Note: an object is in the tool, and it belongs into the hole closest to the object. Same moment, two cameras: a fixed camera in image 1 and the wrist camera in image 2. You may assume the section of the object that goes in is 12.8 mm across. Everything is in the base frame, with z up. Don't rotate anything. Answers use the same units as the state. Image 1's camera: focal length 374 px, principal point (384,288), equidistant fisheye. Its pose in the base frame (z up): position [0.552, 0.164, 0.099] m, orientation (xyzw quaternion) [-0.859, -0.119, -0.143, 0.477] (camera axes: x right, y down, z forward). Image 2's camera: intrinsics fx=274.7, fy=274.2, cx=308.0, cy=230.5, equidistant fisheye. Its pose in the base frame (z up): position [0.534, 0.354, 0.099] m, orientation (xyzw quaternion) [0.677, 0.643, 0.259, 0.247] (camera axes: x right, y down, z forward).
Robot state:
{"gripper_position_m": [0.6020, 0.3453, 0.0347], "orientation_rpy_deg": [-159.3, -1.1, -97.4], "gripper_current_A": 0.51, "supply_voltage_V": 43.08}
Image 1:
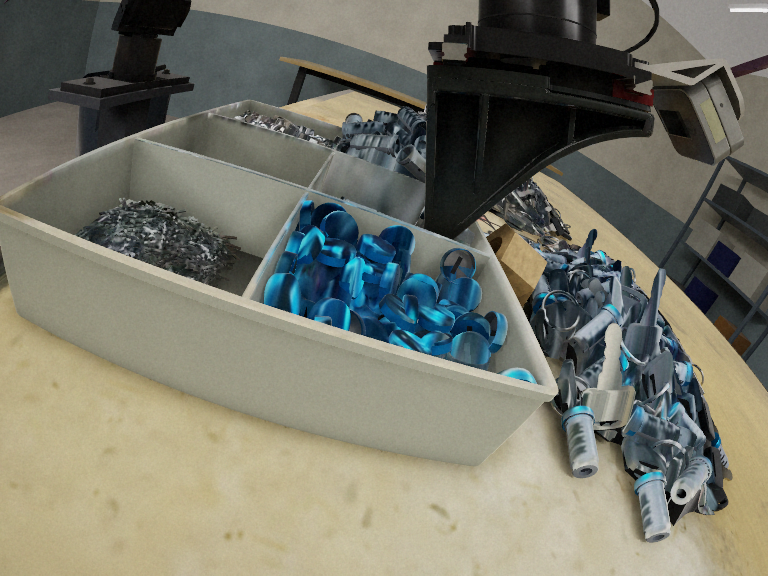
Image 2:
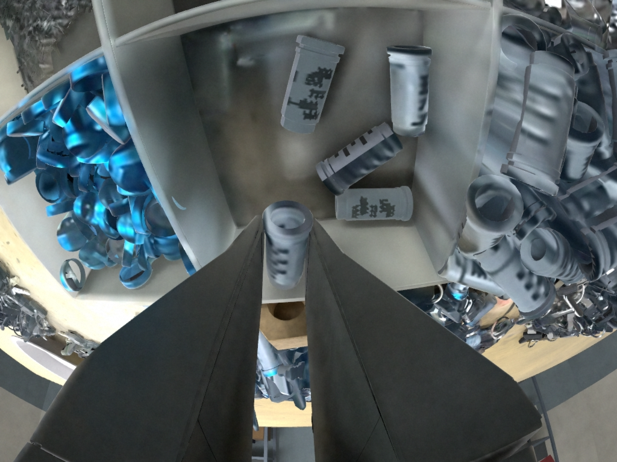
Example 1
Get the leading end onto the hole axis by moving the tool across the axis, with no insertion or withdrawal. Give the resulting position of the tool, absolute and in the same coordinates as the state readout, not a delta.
[0.6036, 0.3447, 0.0403]
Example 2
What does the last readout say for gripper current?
0.51 A
